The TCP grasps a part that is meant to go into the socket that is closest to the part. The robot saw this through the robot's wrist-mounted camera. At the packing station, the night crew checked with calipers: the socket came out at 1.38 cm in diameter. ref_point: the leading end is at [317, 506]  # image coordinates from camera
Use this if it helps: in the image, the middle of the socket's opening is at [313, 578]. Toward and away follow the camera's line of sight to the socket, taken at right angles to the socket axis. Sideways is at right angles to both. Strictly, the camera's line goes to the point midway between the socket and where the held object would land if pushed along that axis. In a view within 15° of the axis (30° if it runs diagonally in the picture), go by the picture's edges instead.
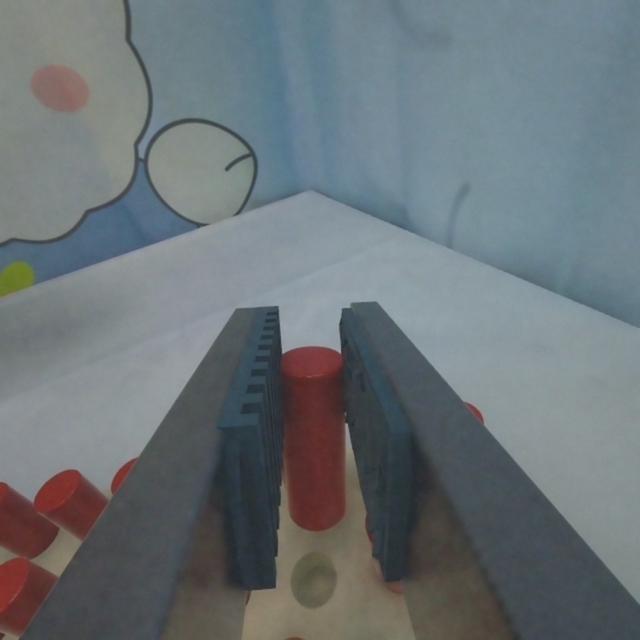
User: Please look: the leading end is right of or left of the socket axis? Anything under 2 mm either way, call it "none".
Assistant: right
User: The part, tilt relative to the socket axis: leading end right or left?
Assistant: left
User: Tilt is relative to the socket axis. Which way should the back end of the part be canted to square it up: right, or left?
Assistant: It should be canted left.
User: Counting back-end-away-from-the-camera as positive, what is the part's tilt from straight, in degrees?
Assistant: 11.3 degrees
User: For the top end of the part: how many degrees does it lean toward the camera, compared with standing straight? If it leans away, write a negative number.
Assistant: -11.3°
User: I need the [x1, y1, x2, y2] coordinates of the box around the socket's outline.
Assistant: [290, 552, 335, 607]
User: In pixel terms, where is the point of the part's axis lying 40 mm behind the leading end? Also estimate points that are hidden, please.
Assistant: [310, 360]
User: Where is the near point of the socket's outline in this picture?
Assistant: [324, 603]
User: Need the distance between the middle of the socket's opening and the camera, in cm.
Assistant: 13.0 cm
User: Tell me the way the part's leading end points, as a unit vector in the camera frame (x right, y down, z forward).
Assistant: [0.03, 0.94, 0.33]
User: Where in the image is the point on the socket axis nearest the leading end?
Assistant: [283, 526]
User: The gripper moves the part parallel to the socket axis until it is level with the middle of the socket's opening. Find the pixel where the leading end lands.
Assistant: [339, 561]
